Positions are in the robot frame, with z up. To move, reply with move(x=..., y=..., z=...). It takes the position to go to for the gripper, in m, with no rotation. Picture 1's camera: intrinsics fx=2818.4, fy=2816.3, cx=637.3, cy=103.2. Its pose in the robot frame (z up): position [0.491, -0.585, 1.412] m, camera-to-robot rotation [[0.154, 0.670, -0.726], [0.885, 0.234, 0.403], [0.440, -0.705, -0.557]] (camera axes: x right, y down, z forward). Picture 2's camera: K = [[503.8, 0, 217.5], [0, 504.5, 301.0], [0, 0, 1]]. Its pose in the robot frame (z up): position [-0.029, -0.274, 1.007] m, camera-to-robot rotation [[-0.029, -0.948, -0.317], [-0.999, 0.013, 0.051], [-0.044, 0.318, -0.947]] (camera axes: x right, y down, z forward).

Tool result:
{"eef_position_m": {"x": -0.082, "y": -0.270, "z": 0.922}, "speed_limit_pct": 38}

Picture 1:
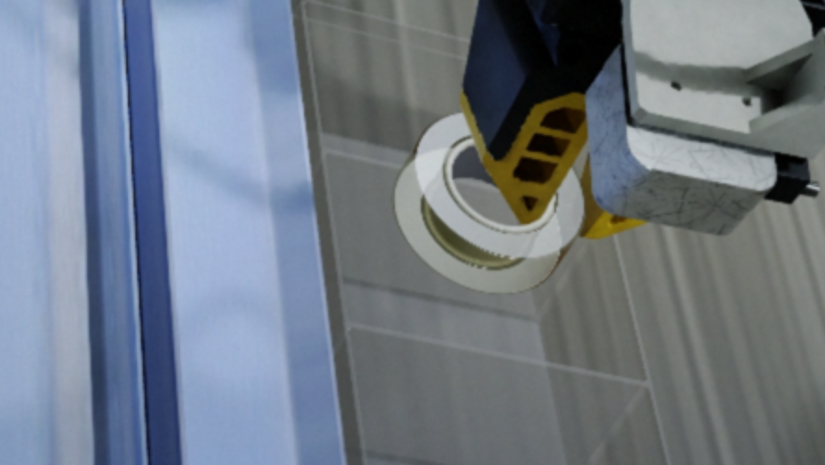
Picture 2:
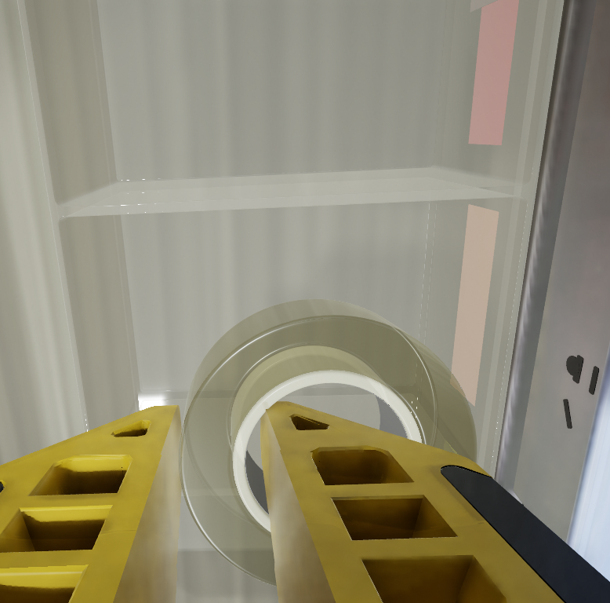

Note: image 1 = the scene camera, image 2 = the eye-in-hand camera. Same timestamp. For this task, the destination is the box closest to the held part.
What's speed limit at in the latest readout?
38%
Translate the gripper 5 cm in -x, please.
move(x=-0.132, y=-0.270, z=0.922)
